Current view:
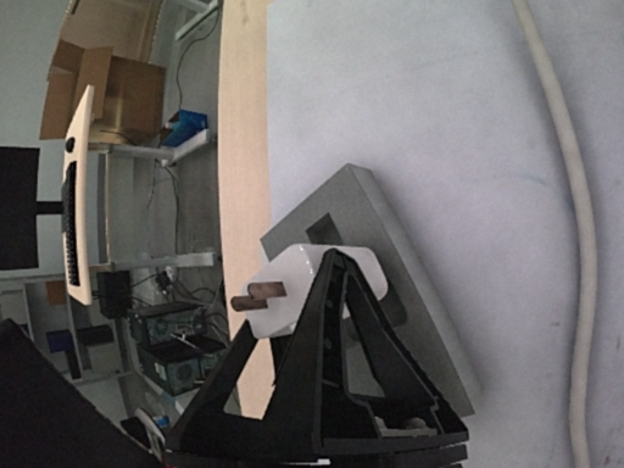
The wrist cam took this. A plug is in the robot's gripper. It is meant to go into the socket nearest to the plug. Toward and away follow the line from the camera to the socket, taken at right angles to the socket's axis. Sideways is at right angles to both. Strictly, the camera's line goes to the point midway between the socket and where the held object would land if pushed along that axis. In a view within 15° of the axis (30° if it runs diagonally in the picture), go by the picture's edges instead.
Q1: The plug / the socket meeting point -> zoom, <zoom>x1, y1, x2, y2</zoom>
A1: <zoom>210, 180, 450, 420</zoom>
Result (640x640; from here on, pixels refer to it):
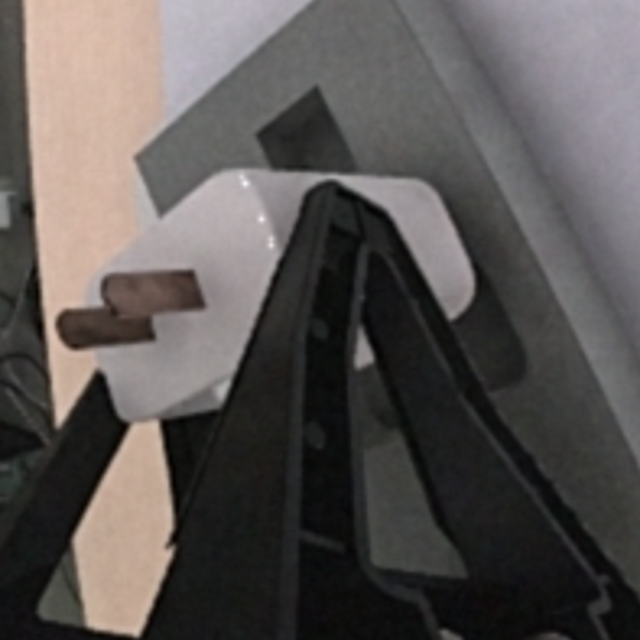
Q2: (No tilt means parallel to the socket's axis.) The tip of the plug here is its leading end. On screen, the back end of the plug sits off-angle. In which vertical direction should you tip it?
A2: Down
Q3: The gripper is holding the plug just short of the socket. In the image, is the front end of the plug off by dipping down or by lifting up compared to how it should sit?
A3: down
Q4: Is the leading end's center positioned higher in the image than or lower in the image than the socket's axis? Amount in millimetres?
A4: 16.2 mm higher
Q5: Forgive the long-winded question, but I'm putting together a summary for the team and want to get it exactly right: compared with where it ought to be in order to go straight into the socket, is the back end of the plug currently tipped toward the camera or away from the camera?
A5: Away
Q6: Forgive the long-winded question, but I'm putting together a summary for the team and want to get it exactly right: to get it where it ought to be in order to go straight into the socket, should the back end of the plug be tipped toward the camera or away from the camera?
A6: Toward
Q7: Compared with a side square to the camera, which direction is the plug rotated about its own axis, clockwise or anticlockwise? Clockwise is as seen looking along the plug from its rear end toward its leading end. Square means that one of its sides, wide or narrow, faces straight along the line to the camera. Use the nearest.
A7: anticlockwise
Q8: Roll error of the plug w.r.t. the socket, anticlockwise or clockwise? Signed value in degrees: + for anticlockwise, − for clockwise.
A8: 0.6
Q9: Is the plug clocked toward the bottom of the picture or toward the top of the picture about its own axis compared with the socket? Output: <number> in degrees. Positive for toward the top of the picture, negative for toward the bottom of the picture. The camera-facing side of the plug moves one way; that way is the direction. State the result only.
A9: 0.6
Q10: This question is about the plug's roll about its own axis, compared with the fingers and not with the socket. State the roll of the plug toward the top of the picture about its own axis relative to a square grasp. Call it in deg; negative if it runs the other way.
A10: -0.5
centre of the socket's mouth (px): [408, 360]
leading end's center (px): [368, 288]
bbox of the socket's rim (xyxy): [295, 244, 539, 458]
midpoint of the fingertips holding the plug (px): [237, 283]
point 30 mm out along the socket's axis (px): [320, 403]
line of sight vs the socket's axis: 33.4°
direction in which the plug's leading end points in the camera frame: [0.69, 0.07, 0.72]
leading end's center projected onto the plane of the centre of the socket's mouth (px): [383, 283]
